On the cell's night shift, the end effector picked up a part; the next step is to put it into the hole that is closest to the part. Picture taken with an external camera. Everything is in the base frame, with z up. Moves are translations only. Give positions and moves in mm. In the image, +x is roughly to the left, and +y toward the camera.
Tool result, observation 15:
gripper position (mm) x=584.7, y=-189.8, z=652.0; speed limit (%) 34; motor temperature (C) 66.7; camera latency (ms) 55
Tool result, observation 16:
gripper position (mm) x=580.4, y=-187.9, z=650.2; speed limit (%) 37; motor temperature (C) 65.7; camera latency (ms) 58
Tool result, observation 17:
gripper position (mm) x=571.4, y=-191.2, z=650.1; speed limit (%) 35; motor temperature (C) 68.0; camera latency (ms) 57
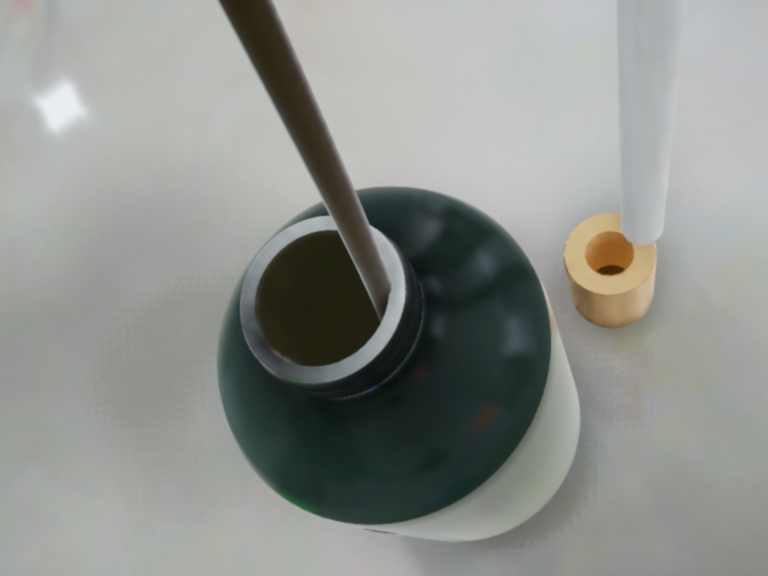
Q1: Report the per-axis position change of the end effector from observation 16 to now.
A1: x=-9.0, y=-3.3, z=-0.1
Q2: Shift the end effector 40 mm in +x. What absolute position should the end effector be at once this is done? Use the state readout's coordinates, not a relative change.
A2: x=611.4, y=-191.2, z=650.1
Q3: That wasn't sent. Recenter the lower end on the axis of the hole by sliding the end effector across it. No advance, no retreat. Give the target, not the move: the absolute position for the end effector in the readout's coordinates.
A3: x=578.1, y=-196.1, z=650.1
